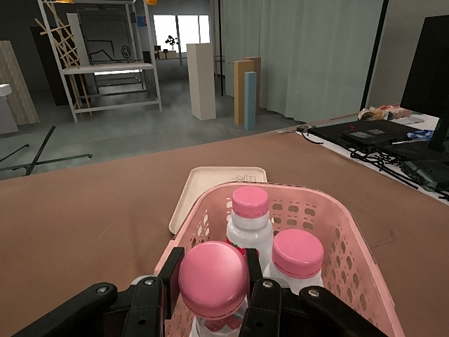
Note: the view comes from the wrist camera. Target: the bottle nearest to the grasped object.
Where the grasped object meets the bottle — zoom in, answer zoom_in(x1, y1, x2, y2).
zoom_in(140, 197, 280, 337)
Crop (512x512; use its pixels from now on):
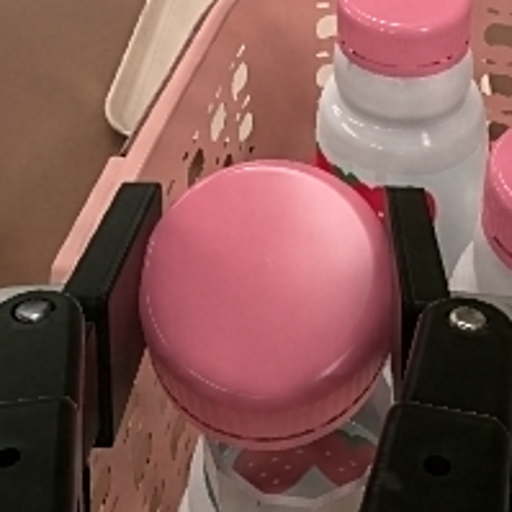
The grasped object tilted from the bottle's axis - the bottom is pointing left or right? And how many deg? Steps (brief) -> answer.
Bottom at x=270, y=314
10 mm back along its center line: x=268, y=285
If it were straight, that would be at x=267, y=271
The difference has a component of 0.0 px left
At about 6.33 px/mm, that's 0.0 / 6.33 = 0.0 mm
Its tail end leans asin(0.0 / 10) = 0° that way
So: 0°
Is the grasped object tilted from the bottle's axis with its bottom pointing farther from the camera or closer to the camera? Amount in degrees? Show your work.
Bottom at x=270, y=314
10 mm back along its center line: x=268, y=285
If it were straight, that would be at x=267, y=271
The difference has a component of 12.4 px closer to the camera
At about 5.2 px/mm, that's 12.4 / 5.2 = 2.4 mm
Its tail end leans asin(2.4 / 10) = 14° that way, so its bottom points farther from the camera
So: 14° farther
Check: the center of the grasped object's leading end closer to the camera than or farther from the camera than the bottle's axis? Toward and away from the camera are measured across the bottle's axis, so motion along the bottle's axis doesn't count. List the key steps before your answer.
Bottom at x=270, y=314, bottle at x=300, y=402
Gap along the axis ≈ 19.6 mm
Pushed straight on, it lands at x=276, y=391
Its miss has a component of 13.6 px farther from the camera
Scale that way ≈ 5.44 px/mm
Offset = 13.6 / 5.44 = 2.5 mm
So: Farther
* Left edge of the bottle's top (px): x=199, y=412
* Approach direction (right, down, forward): [0.03, 0.89, 0.45]
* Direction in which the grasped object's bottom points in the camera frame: [0.01, 0.76, 0.65]
